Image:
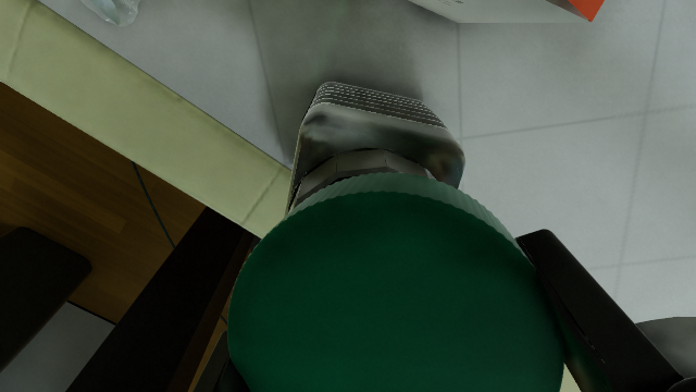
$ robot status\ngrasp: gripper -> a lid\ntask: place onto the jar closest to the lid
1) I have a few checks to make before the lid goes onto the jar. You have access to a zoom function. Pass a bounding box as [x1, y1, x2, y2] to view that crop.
[220, 2, 610, 392]
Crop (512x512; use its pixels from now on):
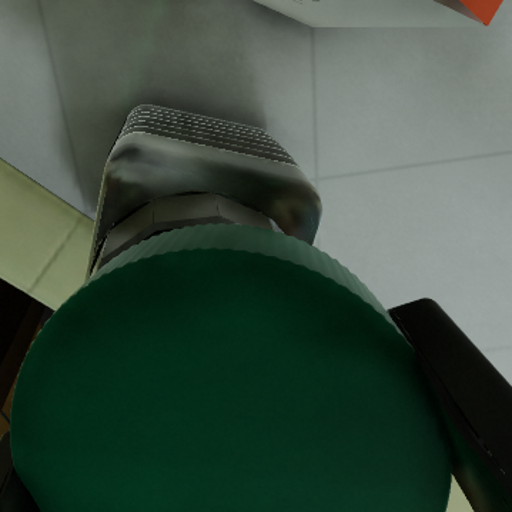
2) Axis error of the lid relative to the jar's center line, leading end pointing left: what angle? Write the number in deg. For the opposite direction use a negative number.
-7
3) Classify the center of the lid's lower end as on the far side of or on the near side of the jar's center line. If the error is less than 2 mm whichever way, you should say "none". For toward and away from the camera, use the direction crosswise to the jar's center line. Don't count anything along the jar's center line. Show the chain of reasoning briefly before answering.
Leading end at [221, 398], jar at [197, 326]
Gap along the axis ≈ 35.0 mm
Pushed straight on, it lands at [208, 305]
Its miss has a component of 19.9 px to the near side
Scale that way ≈ 3.4 px/mm
Offset = 19.9 / 3.4 = 5.9 mm
So: near side
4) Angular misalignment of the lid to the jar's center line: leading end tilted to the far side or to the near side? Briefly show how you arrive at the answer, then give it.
Leading end at [221, 398]
20 mm back along its center line: [215, 462]
If it were straight, that would be at [235, 487]
The difference has a component of 23.1 px to the near side
At about 4.87 px/mm, that's 23.1 / 4.87 = 4.7 mm
Its rear end leans asin(4.7 / 20) = 14° that way, so its leading end points to the far side
So: far side
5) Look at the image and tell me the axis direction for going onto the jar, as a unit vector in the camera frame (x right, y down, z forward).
[0.00, -0.41, 0.91]
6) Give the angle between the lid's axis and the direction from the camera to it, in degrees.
27
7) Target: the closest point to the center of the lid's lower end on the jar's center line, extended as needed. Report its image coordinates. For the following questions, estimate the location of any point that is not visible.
[207, 424]
